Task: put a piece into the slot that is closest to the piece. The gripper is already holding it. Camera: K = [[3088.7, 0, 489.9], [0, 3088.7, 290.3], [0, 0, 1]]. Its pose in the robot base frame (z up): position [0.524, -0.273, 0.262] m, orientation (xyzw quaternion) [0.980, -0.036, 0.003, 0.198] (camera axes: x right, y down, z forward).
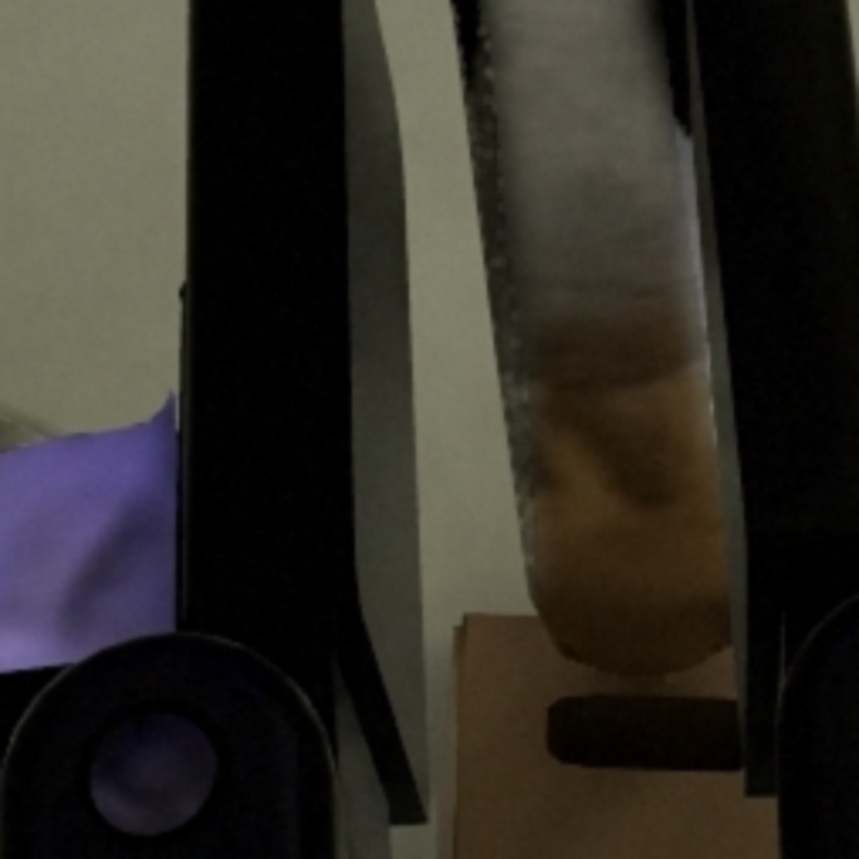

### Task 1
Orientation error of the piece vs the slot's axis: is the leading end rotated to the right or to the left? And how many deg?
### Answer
4° right
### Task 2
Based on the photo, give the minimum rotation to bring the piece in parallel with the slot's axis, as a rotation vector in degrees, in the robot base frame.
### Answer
[-13, 4, -5]
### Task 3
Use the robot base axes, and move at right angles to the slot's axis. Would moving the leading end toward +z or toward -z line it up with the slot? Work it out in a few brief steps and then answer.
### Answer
Move to the right ≈ 1.4 mm, along [0.98, -0.15, 0.13]
Move away from the viewer ≈ -4.3 mm, along [0.18, 0.47, -0.86]
z: 1.4 × 0.13 + -4.3 × -0.86 = 3.9 mm
=> +z
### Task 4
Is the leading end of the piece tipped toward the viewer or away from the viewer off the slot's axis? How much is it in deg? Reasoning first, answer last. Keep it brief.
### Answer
If it were straight, the piece would be seen about 31° from end-on
It's seen about 18° from end-on
Its tail end leans 31 - 18 = 13° toward the viewer, so its leading end points away from the viewer
=> 13° away
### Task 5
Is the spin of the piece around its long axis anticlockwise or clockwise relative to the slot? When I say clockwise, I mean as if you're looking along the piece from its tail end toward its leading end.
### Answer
anticlockwise
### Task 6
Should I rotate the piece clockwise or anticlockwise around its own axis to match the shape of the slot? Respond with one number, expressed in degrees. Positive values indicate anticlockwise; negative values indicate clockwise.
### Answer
-5
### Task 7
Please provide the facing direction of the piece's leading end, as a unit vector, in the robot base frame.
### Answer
[0.05, -0.74, -0.67]
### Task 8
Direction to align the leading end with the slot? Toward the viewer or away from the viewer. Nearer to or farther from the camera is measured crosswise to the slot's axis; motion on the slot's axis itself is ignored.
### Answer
toward
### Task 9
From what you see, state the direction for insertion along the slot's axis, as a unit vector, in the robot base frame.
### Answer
[-0.07, -0.87, -0.49]
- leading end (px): [652, 656]
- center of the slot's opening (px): [662, 733]
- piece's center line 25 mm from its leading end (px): [637, 542]
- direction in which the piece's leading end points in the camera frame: [0.09, 0.42, 0.91]
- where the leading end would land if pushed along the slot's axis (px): [649, 680]
